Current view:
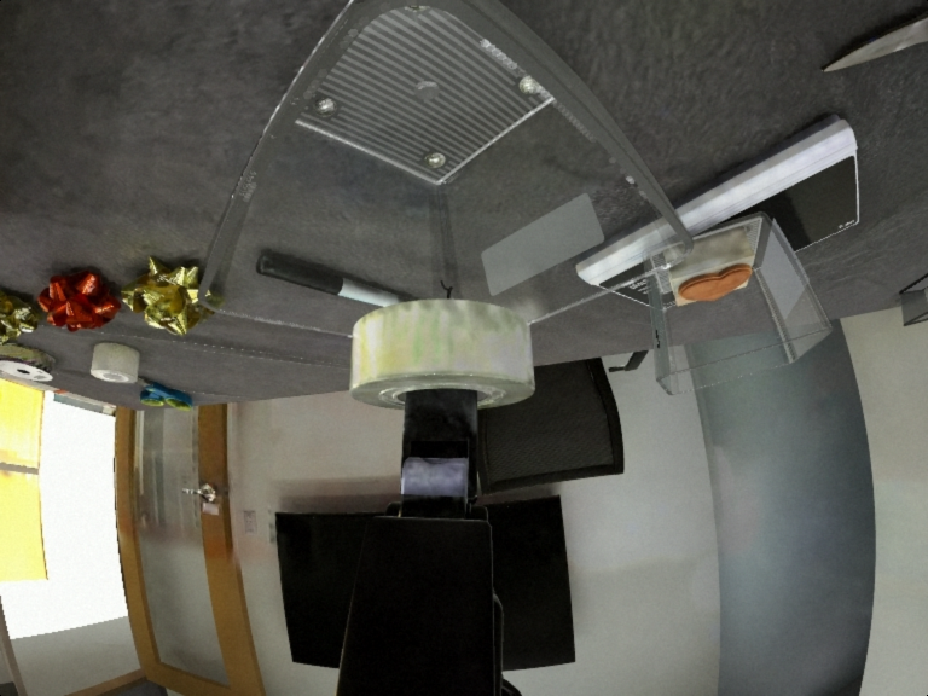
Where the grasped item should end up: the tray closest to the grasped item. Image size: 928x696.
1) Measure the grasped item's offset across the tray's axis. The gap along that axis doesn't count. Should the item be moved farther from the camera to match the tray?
No

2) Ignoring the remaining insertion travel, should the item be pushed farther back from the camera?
No.
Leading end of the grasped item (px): (441, 334)
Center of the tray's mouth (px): (442, 270)
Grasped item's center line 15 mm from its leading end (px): (442, 383)
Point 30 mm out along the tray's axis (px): (454, 394)
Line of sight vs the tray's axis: 61°
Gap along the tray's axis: 5.5 mm
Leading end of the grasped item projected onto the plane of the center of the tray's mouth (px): (440, 318)
